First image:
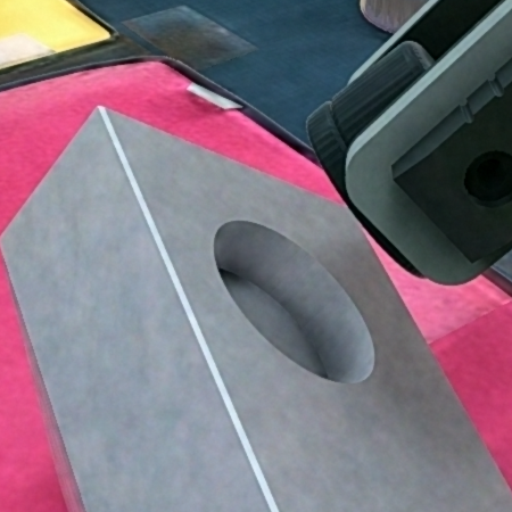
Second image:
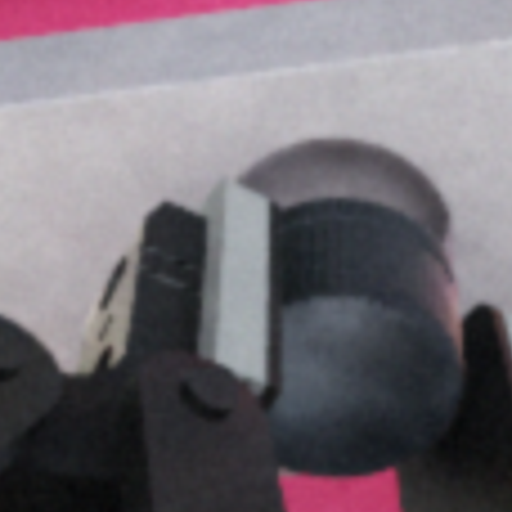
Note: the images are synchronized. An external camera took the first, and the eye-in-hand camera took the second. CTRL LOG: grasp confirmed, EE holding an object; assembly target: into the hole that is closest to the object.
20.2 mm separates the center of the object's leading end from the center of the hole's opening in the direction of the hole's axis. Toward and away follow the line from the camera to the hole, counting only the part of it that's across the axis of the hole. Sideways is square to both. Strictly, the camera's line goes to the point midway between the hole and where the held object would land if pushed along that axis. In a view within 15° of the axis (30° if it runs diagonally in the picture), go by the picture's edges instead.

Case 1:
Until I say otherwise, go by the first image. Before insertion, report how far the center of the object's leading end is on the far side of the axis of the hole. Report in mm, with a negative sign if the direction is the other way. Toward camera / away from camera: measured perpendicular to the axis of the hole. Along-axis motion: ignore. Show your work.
The first image: leading end at (367, 200), hole at (298, 299)
The second image: leading end at (338, 294), hole at (333, 253)
Let g be the gap along the axis, d the offset away from the first image's camera, and s the offset downward in the first image
s ≈ -3.2 mm
In the first image it looks 17.1 mm out along the axis: 0.9 g + 0.44 d + 0.01 s = 17.1
In the second image it looks 0.6 mm across the axis (right is positive): 0.7 d - 0.72 s = 0.6
Solving: g = 20.2 mm, d = -2.4 mm
Final answer: -2.4
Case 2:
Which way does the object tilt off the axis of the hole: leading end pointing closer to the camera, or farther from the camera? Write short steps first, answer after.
Leading end at (367, 200)
10 mm back along its center line: (423, 156)
If it were straight, that would be at (416, 150)
The difference has a component of 2.3 px farther from the camera
At about 1.82 px/mm, that's 2.3 / 1.82 = 1.3 mm
Its back end leans asin(1.3 / 10) = 7° that way, so its leading end points closer to the camera
Final answer: Closer
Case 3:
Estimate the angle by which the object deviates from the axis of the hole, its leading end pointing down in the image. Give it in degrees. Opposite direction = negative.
-7
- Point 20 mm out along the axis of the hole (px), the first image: (386, 213)
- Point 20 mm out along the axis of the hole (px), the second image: (334, 323)
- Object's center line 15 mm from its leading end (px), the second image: (339, 376)
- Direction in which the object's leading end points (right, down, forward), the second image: [-0.01, -0.63, 0.78]
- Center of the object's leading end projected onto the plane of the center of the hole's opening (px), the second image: (337, 225)
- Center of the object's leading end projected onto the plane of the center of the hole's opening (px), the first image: (278, 289)
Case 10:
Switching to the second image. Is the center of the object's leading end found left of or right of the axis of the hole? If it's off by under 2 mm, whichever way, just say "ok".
ok
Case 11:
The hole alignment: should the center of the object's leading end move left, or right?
Left
